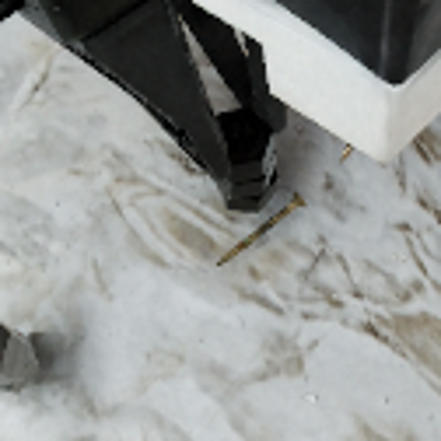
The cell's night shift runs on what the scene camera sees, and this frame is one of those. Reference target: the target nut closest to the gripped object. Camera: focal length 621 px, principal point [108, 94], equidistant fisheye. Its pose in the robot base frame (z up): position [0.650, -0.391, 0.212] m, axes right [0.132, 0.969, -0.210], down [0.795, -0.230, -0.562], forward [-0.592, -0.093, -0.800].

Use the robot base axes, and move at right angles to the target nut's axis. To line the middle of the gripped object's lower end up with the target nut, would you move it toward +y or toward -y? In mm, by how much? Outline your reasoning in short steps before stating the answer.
Move to the right ≈ 0.4 mm, along [0.19, 0.98, 0.00]
Move further from the camera ≈ 0.6 mm, along [-0.98, 0.19, 0.00]
y: 0.4 × 0.98 + 0.6 × 0.19 = 0.5 mm
Final answer: +y, 0.5 mm
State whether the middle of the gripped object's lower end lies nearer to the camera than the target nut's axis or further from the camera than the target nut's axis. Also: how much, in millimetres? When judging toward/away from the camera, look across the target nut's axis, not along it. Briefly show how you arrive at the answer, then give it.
Leading end at [240, 154], target nut at [241, 156]
Gap along the axis ≈ 2.5 mm
Pushed straight on, it lands at [240, 157]
Its miss has a component of 1.6 px nearer to the camera
Scale that way ≈ 2.57 px/mm
Offset = 1.6 / 2.57 = 0.6 mm
Final answer: nearer, 0.6 mm
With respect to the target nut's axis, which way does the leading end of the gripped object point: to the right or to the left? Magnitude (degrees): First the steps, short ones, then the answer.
Leading end at [240, 154]
10 mm back along its center line: [238, 138]
If it were straight, that would be at [239, 139]
The difference has a component of 1.2 px to the left
At about 3.07 px/mm, that's 1.2 / 3.07 = 0.4 mm
Its rear end leans asin(0.4 / 10) = 2° that way, so its leading end points to the right
Final answer: right, 2°
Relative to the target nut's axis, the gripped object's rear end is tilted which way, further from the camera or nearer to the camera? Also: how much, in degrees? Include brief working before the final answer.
If it were straight, the gripped object would be seen about 29° from end-on
It's seen about 30° from end-on
Its rear end leans 30 - 29 = 1° further from the camera, so its leading end points nearer to the camera
Final answer: further, 1°
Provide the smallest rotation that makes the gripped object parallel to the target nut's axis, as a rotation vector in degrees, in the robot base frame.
[-2, 2, 0]
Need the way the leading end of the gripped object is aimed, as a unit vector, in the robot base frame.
[0.03, 0.04, -1.00]
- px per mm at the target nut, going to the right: 2.9
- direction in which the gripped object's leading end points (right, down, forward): [0.25, 0.58, 0.78]
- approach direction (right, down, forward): [0.21, 0.56, 0.80]
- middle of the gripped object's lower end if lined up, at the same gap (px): [241, 152]
